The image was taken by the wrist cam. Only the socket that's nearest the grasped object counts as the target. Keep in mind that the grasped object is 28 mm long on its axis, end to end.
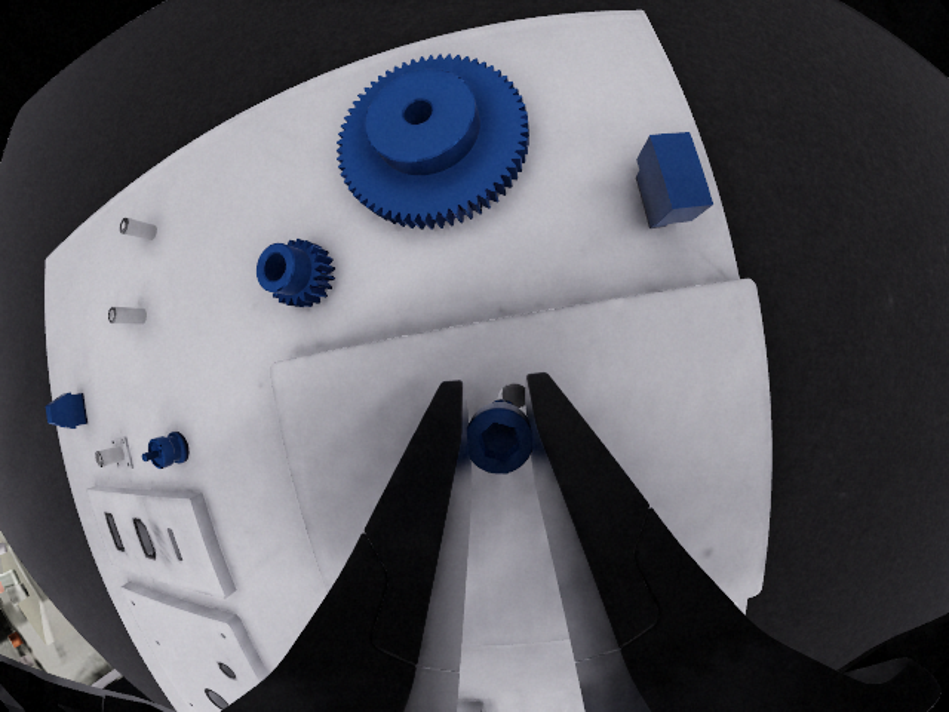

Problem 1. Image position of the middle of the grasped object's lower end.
[501, 415]
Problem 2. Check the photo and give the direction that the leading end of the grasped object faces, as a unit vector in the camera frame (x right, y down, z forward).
[0.09, -0.03, 1.00]
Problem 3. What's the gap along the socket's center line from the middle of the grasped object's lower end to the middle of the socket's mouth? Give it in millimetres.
Unclear from nearly end-on: roughly 4 to 16 mm. A look from the side would help.
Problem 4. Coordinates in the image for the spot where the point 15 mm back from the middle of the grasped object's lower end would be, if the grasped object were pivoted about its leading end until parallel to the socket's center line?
[495, 428]
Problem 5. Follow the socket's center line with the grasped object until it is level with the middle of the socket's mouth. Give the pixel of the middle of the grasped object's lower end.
[504, 410]
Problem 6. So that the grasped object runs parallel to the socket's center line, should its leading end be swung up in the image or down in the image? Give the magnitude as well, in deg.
1 degree up
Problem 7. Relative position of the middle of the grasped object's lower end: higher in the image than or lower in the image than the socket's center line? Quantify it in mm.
2.7 mm lower
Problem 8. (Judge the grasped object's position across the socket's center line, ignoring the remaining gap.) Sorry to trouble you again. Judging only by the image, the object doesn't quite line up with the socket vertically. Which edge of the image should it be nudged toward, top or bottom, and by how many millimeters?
Top, 2.7 mm
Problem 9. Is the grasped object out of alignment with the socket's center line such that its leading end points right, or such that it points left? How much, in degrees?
4 degrees left
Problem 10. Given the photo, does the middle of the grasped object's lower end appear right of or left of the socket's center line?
Left
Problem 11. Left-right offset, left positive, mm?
2.7 mm
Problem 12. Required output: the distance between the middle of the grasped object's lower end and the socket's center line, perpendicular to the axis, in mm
3.8
